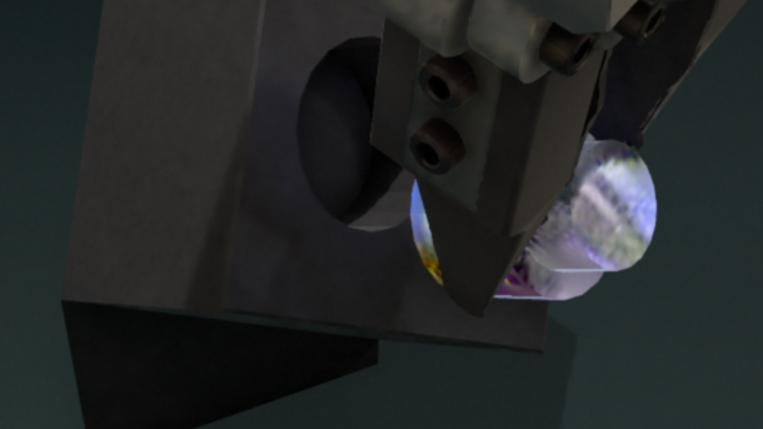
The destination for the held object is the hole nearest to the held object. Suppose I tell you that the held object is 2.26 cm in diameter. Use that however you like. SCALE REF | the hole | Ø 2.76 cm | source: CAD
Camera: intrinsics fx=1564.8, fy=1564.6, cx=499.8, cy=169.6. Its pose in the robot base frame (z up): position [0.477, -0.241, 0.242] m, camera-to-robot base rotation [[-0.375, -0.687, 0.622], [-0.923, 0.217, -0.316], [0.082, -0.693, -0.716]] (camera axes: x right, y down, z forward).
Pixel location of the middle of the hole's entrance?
(372, 133)
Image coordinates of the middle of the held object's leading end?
(466, 214)
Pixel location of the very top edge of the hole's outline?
(370, 35)
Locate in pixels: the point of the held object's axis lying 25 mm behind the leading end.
(608, 205)
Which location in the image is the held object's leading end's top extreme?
(462, 132)
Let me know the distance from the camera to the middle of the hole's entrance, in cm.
22.4 cm
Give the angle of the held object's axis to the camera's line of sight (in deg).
44 degrees
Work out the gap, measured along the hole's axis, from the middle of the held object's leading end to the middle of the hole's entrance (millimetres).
19.4 mm
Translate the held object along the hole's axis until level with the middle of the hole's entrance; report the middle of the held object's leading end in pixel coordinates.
(369, 213)
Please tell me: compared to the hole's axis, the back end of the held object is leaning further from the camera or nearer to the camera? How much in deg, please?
nearer, 1 degree
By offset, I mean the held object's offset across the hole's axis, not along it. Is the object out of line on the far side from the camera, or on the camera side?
On the camera side, 1.0 mm.
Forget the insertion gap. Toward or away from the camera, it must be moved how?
Away from the camera
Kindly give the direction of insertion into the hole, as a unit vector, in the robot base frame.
[0.69, 0.46, -0.56]
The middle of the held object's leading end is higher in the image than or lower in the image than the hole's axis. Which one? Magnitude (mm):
lower, 11.4 mm
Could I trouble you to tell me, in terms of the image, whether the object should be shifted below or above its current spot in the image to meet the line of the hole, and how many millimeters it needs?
Above, 11.4 mm
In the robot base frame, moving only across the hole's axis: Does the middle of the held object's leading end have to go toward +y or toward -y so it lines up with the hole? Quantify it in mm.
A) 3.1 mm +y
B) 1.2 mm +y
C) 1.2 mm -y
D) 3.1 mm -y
D
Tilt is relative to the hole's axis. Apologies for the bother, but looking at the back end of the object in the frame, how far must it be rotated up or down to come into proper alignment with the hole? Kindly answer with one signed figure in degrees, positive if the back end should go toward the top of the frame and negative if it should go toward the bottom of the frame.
-3°
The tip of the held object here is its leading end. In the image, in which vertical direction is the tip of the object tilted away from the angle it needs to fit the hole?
Down
